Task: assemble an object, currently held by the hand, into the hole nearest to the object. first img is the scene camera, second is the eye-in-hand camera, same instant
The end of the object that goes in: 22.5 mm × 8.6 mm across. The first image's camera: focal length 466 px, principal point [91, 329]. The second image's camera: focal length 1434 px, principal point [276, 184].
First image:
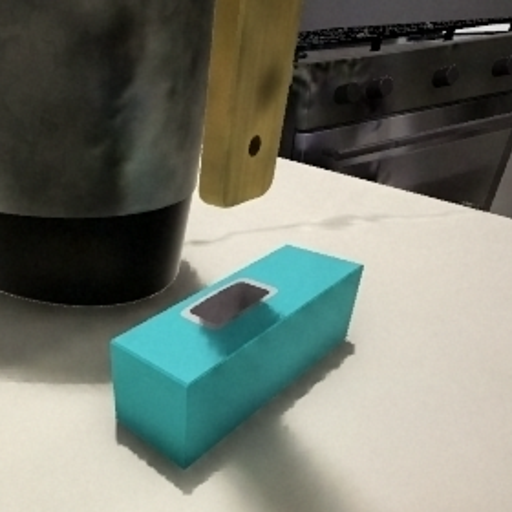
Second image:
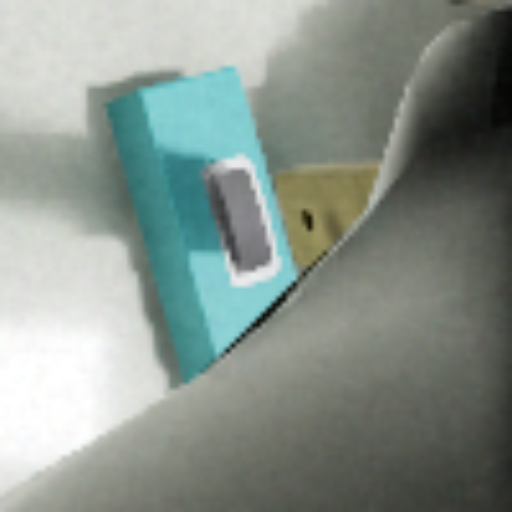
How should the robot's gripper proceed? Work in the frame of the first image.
Swing the object's back end 3° to the left, pivoting on its leading end. Move the object 0.0010 m to the right and 0.0011 m toward the viewer. Then push it straight in.

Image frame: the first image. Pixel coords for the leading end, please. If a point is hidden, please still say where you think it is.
[233, 201]

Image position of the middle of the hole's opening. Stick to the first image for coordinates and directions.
[229, 301]

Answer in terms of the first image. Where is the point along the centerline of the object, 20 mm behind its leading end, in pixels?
[243, 117]

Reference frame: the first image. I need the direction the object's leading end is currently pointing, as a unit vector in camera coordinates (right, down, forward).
[0.04, 0.85, 0.52]

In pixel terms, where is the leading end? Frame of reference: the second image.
[297, 214]

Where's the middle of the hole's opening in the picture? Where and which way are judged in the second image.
[242, 220]

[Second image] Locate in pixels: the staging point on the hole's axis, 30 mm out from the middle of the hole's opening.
[292, 214]

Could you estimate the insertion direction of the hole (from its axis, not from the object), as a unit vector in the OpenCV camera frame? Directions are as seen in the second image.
[-0.40, 0.07, 0.91]

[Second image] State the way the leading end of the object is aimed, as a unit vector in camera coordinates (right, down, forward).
[-0.40, 0.01, 0.92]

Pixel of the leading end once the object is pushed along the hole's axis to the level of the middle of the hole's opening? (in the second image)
[248, 220]

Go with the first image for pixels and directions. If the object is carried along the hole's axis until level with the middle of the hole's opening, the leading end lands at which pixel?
[225, 299]
